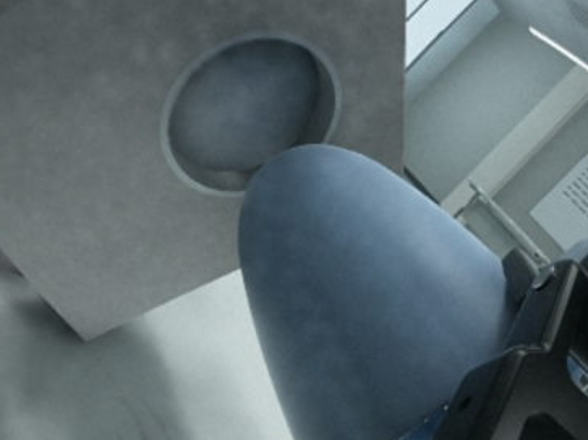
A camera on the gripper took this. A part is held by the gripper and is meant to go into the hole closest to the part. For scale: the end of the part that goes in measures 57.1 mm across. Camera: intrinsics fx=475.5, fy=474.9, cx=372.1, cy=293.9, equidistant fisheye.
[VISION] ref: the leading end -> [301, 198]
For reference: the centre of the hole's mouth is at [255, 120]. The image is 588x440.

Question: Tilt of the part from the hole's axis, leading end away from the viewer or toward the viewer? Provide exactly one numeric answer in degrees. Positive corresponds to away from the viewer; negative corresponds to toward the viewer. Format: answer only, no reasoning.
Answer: 5

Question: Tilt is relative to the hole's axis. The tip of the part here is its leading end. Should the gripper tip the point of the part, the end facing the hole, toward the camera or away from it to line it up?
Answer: Toward the camera

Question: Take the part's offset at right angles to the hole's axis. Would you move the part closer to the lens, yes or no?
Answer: Yes
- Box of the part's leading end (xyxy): [240, 142, 358, 248]
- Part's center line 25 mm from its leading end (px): [327, 238]
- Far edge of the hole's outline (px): [289, 174]
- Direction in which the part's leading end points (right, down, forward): [-0.46, -0.68, 0.57]
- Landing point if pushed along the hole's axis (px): [288, 178]
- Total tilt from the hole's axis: 5 degrees
